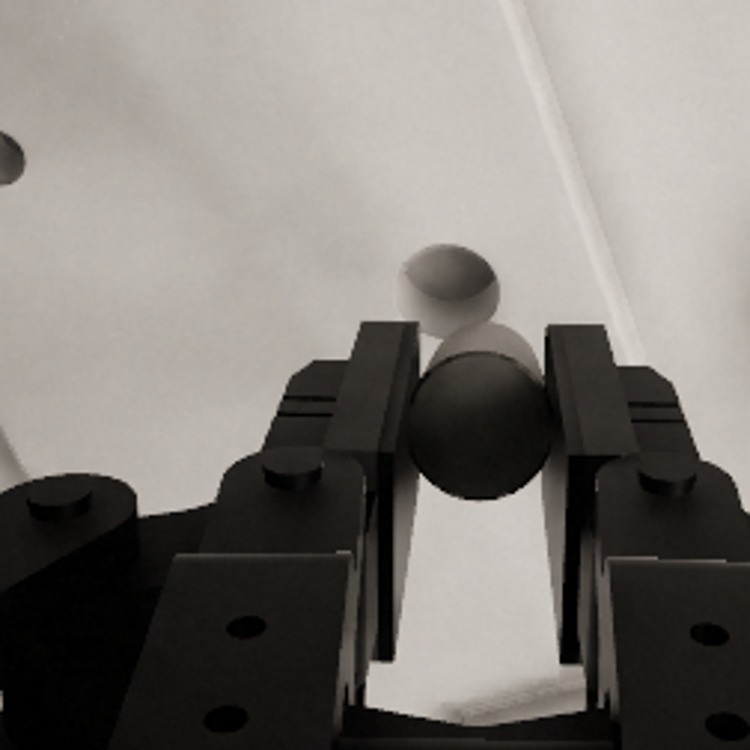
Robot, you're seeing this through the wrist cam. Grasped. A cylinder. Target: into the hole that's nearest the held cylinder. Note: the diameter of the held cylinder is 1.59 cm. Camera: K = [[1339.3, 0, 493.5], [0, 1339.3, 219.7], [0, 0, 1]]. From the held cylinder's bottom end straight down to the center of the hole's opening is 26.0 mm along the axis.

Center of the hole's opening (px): [446, 292]
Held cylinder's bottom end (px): [484, 377]
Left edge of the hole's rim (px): [393, 288]
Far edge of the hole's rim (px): [442, 339]
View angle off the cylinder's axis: 6°
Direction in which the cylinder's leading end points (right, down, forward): [0.00, 0.01, 1.00]
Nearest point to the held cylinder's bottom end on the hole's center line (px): [436, 374]
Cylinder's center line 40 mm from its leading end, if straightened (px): [474, 554]
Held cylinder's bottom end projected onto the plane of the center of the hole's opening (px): [489, 295]

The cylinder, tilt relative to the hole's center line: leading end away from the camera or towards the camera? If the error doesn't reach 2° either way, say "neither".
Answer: Away

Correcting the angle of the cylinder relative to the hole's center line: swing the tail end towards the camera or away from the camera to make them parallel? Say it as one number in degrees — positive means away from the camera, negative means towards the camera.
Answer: 24
